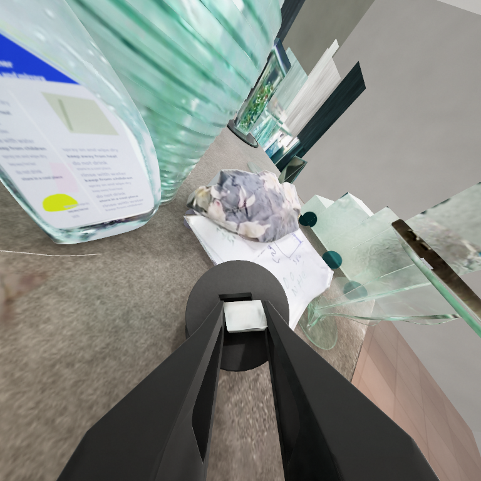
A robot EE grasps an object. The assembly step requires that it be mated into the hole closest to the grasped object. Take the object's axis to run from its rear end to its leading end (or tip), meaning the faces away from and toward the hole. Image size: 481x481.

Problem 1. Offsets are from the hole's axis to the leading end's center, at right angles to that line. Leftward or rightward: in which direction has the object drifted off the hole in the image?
Rightward
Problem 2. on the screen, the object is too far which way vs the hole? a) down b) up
a
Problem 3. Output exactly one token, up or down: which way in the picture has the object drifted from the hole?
down
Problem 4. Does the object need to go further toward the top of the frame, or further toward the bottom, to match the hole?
Further toward the top
